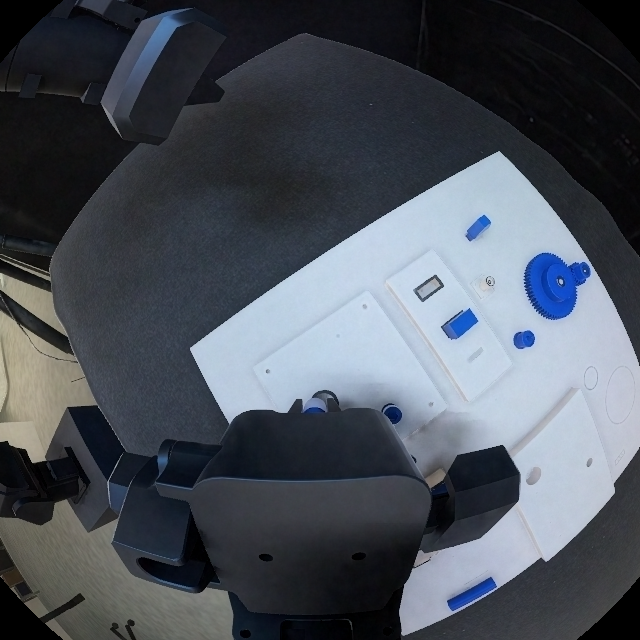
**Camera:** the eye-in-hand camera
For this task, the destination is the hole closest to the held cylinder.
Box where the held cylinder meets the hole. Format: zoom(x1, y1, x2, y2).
zoom(260, 350, 360, 450)
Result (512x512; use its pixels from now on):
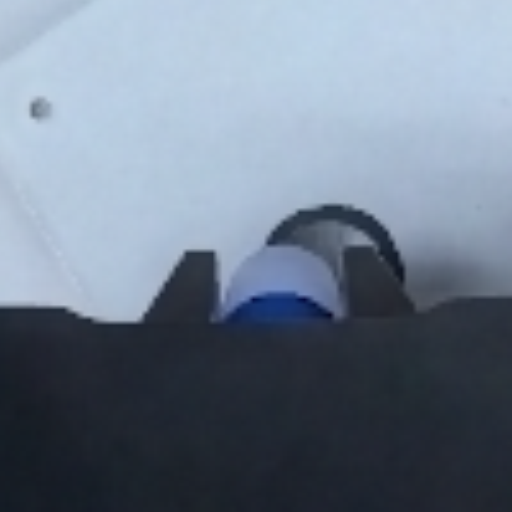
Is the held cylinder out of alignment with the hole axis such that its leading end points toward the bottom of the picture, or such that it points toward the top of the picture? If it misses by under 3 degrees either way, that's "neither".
neither
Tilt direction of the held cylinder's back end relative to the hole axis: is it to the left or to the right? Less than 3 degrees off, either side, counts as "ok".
Right
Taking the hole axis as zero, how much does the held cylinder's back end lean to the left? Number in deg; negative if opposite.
-8
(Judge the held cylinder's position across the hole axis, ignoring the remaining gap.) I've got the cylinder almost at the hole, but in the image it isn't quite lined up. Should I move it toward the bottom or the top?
top
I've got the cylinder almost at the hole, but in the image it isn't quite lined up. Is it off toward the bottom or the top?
bottom
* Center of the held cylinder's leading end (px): [282, 299]
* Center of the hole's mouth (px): [329, 279]
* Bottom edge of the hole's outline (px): [329, 336]
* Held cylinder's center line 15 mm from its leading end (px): [281, 315]
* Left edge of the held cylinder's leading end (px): [226, 298]
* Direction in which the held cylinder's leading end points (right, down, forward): [-0.01, 0.17, 0.99]
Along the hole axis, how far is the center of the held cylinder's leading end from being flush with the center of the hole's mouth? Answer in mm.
Can't tell exactly from nearly end-on: roughly 0 to 21 mm. A side view would help.
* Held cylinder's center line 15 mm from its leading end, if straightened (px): [265, 314]
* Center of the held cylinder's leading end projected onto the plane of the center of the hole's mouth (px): [287, 295]
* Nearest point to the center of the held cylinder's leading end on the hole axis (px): [325, 282]
